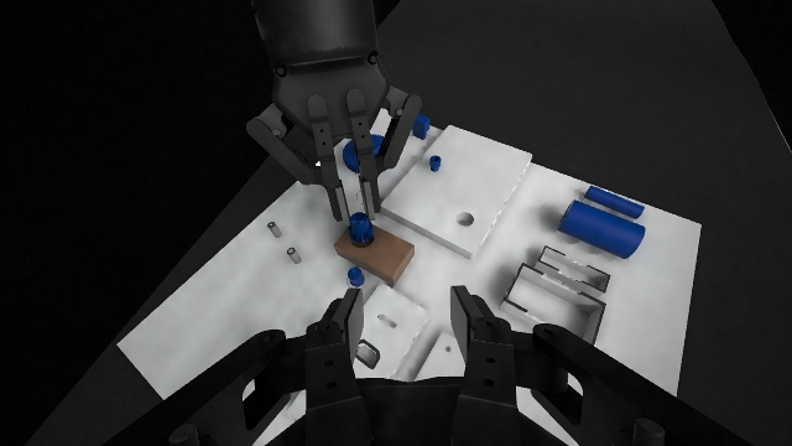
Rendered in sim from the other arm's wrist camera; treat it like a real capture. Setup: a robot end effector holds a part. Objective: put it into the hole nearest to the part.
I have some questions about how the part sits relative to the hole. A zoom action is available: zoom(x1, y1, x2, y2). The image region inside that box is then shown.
zoom(290, 170, 420, 300)
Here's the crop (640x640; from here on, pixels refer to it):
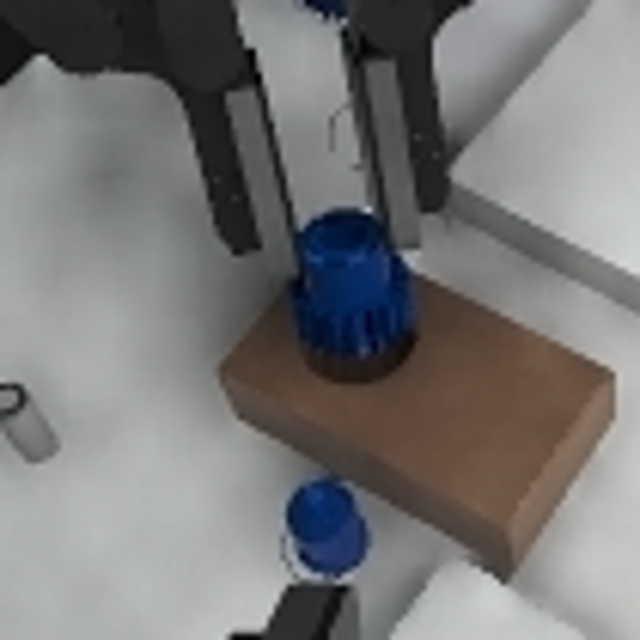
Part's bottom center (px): (354, 317)
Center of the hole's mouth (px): (357, 332)
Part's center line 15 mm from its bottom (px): (344, 257)
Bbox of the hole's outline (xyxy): [296, 281, 418, 385]
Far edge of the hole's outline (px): (344, 284)
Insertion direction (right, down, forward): [0.06, 0.57, 0.82]
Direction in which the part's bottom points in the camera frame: [0.04, 0.75, 0.66]
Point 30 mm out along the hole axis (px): (331, 240)
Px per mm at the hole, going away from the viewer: 4.4
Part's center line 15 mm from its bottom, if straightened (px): (341, 272)
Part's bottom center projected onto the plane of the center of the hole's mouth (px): (359, 334)

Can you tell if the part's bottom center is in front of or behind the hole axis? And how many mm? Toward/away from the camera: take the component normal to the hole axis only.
In front, 0.5 mm

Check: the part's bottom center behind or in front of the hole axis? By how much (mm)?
In front, 0.5 mm

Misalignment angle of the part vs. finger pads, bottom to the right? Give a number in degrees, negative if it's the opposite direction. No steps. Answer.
-0.8

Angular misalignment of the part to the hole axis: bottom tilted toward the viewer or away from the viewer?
Toward

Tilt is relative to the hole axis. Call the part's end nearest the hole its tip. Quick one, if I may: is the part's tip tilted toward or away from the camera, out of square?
Toward
